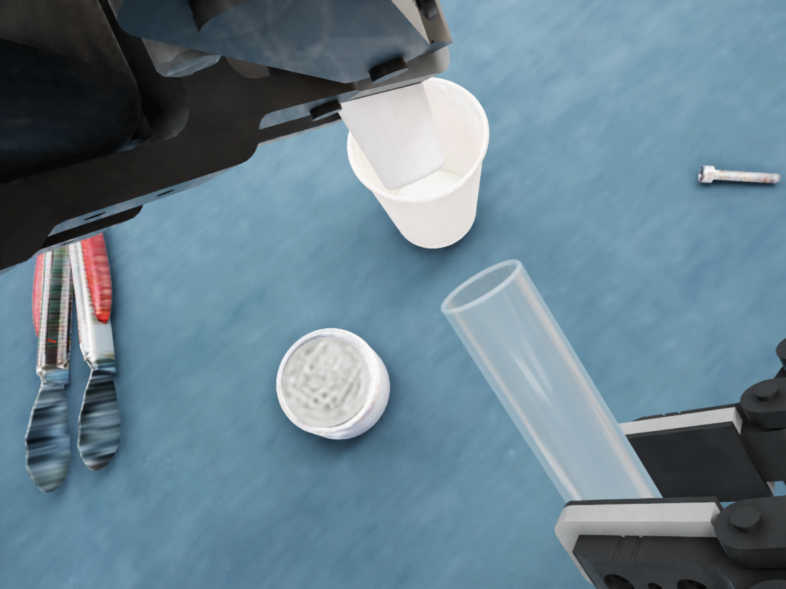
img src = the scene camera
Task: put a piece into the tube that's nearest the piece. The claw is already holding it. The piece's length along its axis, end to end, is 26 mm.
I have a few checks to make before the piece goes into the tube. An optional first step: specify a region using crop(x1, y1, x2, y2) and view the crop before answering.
crop(270, 0, 580, 310)
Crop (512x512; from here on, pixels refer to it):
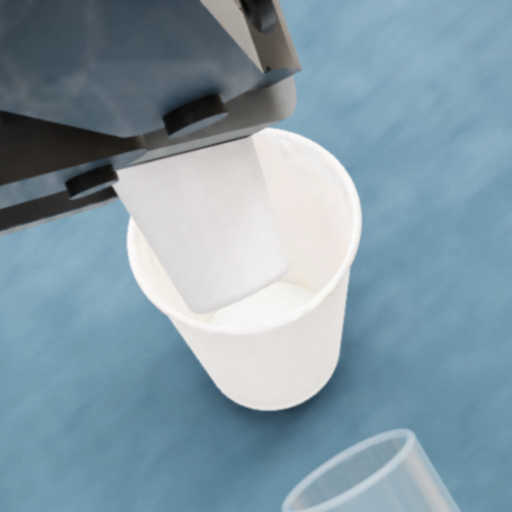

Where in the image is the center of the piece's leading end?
(241, 291)

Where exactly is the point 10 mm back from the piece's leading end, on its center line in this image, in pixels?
(211, 224)

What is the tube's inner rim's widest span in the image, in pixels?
135 px

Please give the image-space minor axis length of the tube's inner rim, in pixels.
34 px

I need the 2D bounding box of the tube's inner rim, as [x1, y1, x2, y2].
[287, 431, 404, 508]

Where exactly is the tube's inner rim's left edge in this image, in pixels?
(287, 505)

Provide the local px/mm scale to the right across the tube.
7.3

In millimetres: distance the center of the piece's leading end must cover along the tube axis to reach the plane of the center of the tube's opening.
28.0 mm

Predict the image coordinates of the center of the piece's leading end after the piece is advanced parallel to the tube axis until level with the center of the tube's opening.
(345, 458)

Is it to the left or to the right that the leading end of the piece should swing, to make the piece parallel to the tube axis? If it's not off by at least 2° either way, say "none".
right

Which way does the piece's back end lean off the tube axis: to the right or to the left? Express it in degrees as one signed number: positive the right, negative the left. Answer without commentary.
7.5

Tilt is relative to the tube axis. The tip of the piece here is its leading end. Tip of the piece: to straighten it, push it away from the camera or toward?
Toward

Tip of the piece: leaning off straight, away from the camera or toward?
Away

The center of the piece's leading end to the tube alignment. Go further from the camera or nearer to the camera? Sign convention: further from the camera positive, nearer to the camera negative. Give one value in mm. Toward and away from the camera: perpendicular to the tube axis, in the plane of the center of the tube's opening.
-5.6
